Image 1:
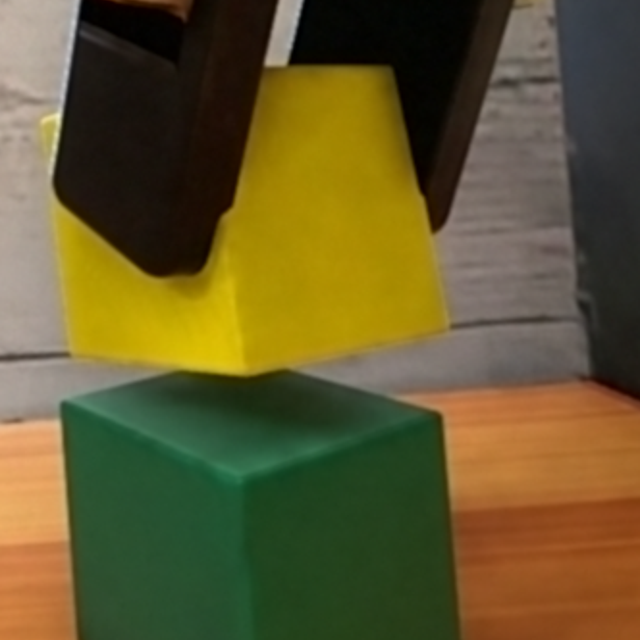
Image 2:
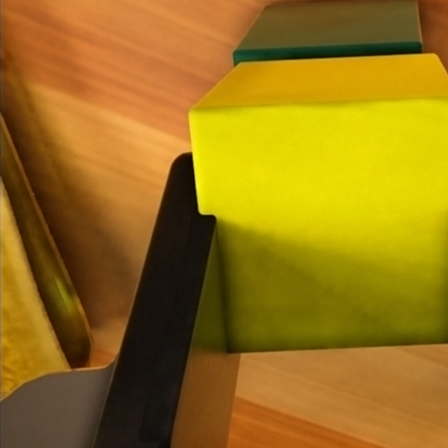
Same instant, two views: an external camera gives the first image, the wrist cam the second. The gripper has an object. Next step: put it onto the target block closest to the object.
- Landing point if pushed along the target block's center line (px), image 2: (345, 136)
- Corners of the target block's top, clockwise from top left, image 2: (229, 50), (423, 42), (429, 212), (252, 218)
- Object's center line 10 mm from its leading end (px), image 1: (234, 257)
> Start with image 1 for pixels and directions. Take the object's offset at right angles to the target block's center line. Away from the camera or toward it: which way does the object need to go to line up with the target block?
toward
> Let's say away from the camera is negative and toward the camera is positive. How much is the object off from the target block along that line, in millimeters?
-1.2 mm
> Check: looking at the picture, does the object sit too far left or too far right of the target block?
Too far right
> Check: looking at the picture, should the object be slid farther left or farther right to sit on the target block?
Farther left
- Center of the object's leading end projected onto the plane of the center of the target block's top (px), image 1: (253, 400)
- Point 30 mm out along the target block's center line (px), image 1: (217, 135)
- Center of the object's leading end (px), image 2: (343, 152)
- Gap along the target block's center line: 6.0 mm
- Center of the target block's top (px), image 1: (238, 403)
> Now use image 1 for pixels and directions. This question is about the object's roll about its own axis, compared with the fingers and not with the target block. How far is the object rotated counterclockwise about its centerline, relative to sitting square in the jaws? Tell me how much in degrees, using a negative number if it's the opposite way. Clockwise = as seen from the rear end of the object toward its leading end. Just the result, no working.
1
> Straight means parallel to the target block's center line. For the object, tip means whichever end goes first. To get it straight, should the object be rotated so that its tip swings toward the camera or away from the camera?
Away from the camera
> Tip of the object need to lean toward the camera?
No
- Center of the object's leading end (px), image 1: (249, 347)
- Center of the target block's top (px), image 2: (333, 135)
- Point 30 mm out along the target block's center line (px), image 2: (312, 240)
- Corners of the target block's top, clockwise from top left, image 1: (54, 398), (238, 352), (448, 410), (239, 481)
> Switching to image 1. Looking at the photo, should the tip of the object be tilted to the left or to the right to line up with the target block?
To the left.
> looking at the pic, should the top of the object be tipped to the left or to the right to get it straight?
right
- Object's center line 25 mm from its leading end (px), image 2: (334, 217)
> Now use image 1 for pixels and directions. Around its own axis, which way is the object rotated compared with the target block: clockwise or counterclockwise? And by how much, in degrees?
0°
